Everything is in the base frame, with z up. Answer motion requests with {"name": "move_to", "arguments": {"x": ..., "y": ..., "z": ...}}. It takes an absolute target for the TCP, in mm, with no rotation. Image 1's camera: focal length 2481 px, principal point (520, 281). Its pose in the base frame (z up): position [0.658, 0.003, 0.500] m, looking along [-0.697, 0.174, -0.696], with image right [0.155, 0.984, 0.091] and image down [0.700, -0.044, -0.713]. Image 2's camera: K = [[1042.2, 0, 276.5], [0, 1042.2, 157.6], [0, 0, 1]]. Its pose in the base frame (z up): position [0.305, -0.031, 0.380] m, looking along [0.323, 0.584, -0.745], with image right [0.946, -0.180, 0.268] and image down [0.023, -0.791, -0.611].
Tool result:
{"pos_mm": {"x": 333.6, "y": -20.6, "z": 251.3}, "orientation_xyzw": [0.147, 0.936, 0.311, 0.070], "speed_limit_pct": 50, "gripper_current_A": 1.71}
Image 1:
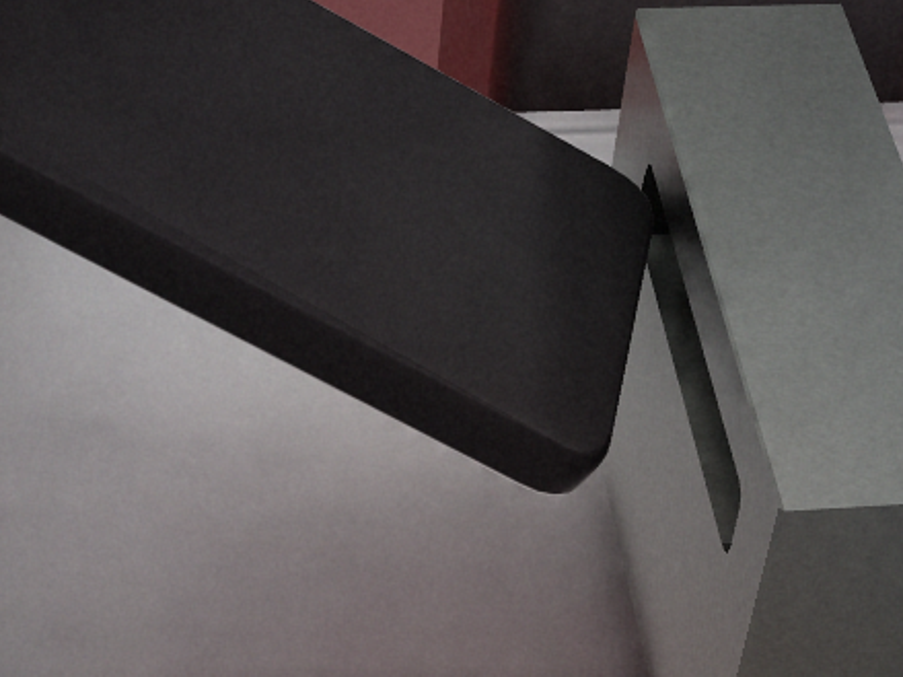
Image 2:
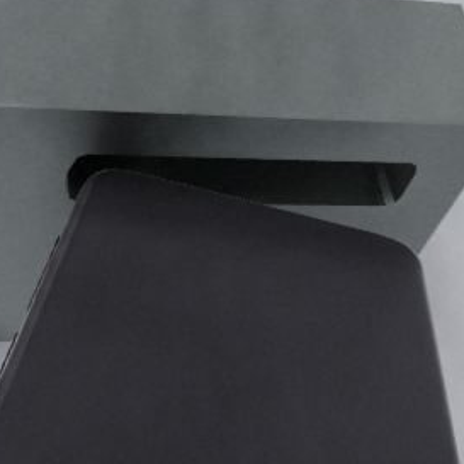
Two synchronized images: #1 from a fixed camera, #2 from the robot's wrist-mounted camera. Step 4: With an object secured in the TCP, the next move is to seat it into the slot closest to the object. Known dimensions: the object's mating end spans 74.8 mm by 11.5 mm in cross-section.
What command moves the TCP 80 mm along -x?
{"name": "move_to", "arguments": {"x": 253.6, "y": -20.6, "z": 251.3}}
